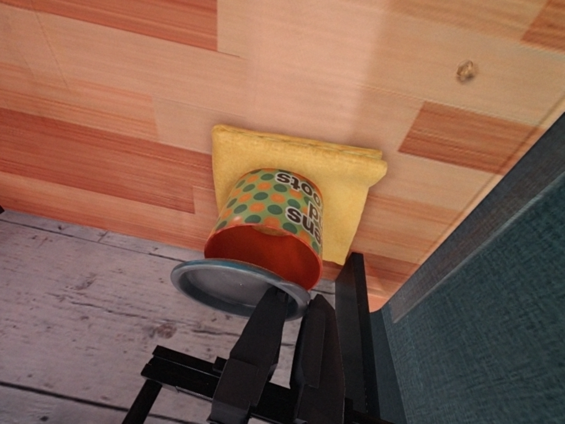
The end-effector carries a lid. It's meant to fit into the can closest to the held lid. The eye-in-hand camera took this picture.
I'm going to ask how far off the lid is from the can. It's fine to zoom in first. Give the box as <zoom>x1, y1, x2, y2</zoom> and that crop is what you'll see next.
<zoom>140, 150, 410, 420</zoom>
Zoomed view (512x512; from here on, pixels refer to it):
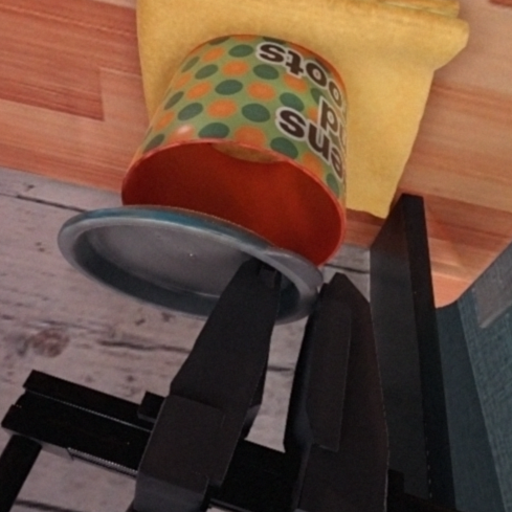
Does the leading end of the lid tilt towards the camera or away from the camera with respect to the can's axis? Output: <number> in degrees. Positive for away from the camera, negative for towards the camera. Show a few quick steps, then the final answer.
Leading end at x=194, y=256
10 mm back along its center line: x=182, y=294
If it were straight, that would be at x=183, y=291
The difference has a component of 3.1 px away from the camera
At about 1.92 px/mm, that's 3.1 / 1.92 = 1.6 mm
Its tail end leans asin(1.6 / 10) = 9° that way, so its leading end points towards the camera
Final answer: -9
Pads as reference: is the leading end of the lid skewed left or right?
left
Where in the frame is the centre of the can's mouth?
x=231, y=221
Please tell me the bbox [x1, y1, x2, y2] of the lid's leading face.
[89, 200, 300, 297]
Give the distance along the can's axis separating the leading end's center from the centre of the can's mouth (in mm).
12.9
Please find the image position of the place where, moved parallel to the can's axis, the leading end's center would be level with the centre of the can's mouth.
x=205, y=216
